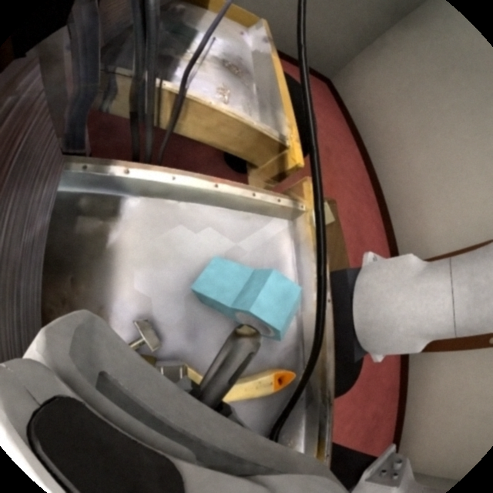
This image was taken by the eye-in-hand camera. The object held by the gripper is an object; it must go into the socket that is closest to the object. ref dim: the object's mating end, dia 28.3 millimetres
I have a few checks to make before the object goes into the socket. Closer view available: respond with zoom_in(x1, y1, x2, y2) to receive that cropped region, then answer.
zoom_in(190, 300, 350, 460)
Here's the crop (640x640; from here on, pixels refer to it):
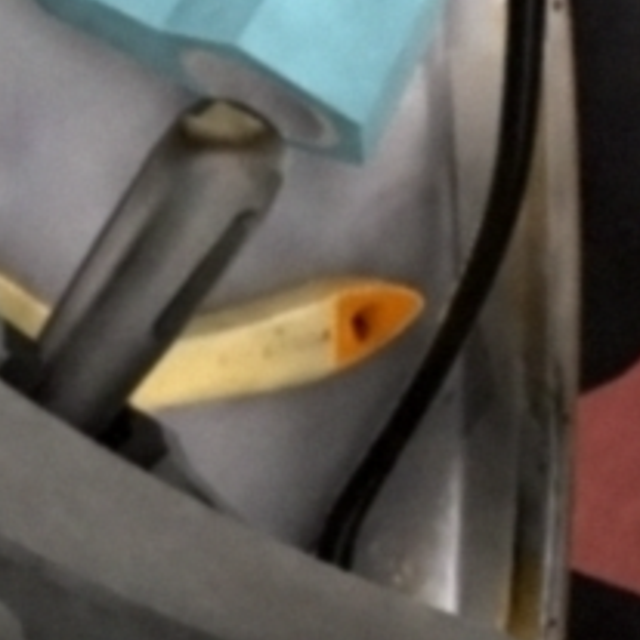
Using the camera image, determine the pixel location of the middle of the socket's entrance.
(257, 100)
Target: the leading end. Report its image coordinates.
(253, 111)
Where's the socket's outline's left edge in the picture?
(191, 62)
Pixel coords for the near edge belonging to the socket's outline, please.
(268, 82)
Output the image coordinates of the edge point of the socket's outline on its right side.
(324, 137)
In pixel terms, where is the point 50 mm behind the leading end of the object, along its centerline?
(126, 305)
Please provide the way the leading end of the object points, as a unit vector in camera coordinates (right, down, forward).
[0.51, -0.69, 0.50]
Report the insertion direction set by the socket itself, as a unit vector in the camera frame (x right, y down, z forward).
[0.50, -0.70, 0.52]
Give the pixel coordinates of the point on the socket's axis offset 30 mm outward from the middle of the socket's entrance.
(188, 214)
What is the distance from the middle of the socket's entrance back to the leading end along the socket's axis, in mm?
3.9 mm
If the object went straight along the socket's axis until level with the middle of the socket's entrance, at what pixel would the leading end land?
(262, 96)
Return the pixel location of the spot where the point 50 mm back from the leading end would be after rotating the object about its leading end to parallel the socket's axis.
(130, 308)
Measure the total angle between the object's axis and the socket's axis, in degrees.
1°
